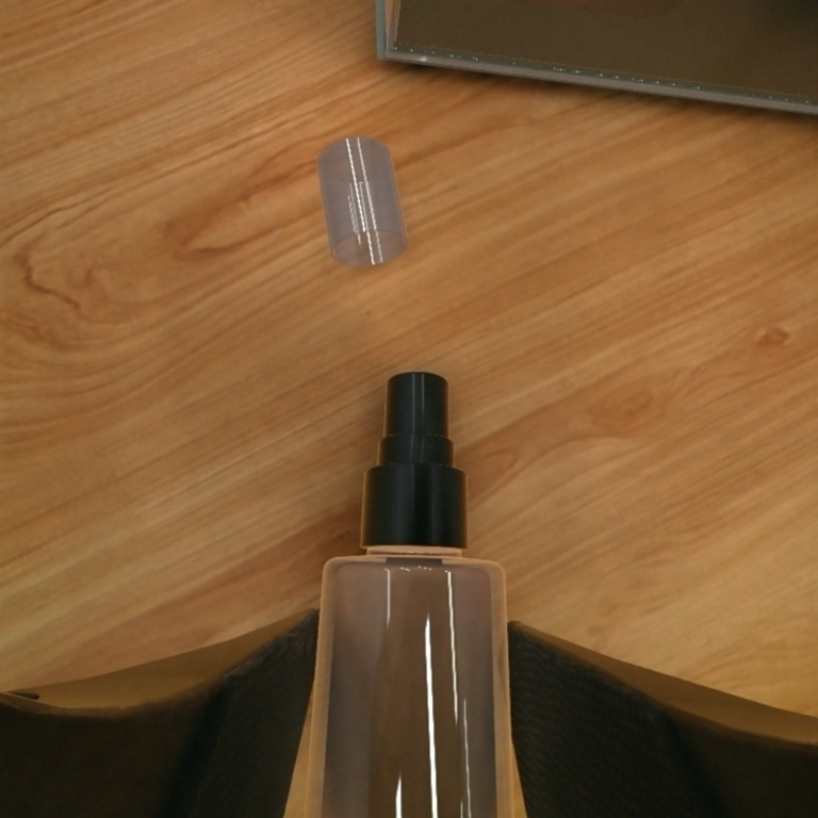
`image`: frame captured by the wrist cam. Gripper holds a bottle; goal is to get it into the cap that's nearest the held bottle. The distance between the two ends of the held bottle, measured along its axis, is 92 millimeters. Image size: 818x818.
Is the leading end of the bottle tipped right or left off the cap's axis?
right
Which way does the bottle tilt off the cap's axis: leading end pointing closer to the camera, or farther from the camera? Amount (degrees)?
13 deg farther
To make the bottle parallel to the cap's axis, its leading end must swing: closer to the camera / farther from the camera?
closer
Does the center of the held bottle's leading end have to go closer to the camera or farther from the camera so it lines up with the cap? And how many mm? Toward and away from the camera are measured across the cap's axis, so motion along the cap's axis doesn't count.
1.7 mm farther
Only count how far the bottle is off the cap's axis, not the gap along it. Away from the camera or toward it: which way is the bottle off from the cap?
toward
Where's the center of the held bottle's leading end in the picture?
[417, 382]
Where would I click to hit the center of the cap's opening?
[369, 249]
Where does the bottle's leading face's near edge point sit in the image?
[417, 369]
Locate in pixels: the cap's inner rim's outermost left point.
[333, 256]
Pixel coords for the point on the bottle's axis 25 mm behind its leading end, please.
[415, 489]
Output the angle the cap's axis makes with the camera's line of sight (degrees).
65
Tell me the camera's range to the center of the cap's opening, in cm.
12.7 cm
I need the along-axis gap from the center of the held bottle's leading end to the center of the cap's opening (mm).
34.9
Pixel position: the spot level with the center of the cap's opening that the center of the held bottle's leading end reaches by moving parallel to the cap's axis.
[392, 242]
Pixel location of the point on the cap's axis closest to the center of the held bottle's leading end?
[393, 387]
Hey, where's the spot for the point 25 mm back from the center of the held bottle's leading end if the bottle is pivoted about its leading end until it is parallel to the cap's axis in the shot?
[437, 489]
